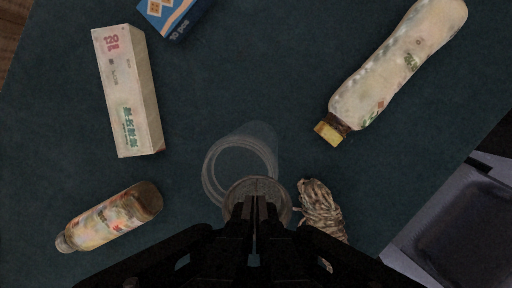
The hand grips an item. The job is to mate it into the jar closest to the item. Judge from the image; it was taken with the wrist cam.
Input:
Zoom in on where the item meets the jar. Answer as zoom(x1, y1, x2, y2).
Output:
zoom(150, 100, 310, 260)
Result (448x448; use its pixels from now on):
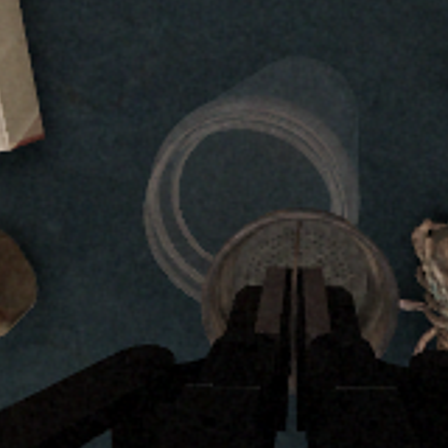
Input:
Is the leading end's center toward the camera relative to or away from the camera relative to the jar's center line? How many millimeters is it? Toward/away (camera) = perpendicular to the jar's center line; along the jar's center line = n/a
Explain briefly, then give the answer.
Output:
Leading end at [299, 281], jar at [241, 220]
Gap along the axis ≈ 3.9 mm
Pushed straight in, it lands at [301, 275]
Its miss has a component of 31.2 px away from the camera
Scale that way ≈ 3.28 px/mm
Offset = 31.2 / 3.28 = 9.5 mm
Answer: 9.5 mm away
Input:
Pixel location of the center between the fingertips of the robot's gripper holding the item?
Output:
[293, 314]
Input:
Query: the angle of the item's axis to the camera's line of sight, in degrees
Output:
26
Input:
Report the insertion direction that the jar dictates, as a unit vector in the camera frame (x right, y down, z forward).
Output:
[0.09, -0.18, 0.98]
